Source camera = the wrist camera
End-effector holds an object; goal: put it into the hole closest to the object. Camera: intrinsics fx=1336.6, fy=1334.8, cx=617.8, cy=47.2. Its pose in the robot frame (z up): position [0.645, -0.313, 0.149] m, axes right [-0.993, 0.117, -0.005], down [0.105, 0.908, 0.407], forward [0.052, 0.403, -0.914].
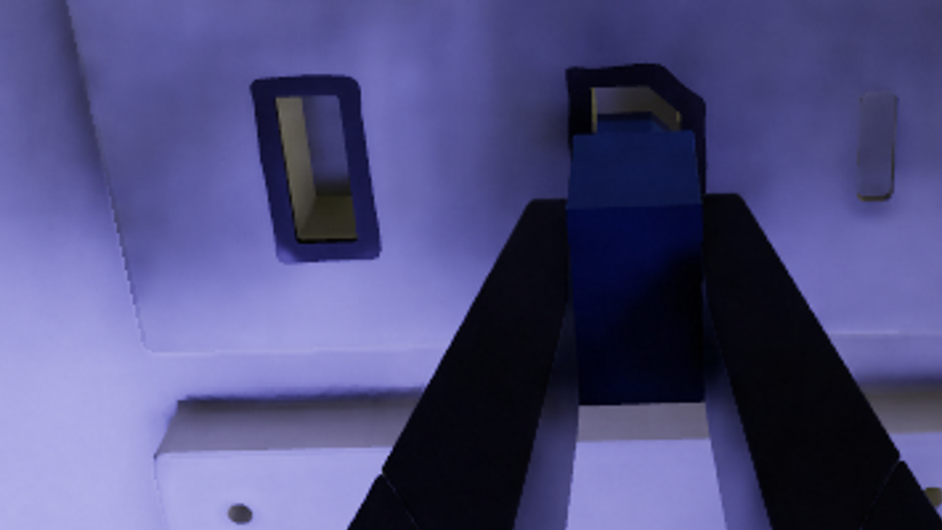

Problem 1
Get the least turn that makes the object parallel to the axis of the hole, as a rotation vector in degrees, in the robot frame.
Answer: [-4, 0, 0]
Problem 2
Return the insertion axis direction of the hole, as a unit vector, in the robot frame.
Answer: [0.00, 0.00, -1.00]
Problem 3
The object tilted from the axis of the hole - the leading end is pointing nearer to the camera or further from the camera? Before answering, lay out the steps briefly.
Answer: Leading end at [636, 180]
20 mm back along its center line: [637, 271]
If it were straight, that would be at [637, 283]
The difference has a component of 11.8 px nearer to the camera
At about 8.77 px/mm, that's 11.8 / 8.77 = 1.3 mm
Its rear end leans asin(1.3 / 20) = 4° that way, so its leading end points further from the camera
Answer: Further
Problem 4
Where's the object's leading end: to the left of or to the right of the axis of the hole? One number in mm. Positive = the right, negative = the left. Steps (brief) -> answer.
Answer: Leading end at [636, 180], hole at [637, 158]
Gap along the axis ≈ 6.5 mm
Pushed straight in, it lands at [635, 152]
Its miss has a component of 1.9 px to the left
Scale that way ≈ 8.74 px/mm
Offset = 1.9 / 8.74 = 0.2 mm
Answer: -0.2
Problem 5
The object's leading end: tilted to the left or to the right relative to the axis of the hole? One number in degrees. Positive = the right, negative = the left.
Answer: 0
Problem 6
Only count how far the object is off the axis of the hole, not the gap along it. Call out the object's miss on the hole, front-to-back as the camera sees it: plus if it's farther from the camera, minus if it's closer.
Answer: -0.8 mm
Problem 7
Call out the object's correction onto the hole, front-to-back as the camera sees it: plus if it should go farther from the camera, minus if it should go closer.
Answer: +0.8 mm
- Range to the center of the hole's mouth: 15.4 cm
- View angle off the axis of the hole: 29°
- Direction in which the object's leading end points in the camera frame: [0.01, -0.34, 0.94]
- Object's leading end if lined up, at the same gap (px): [638, 187]
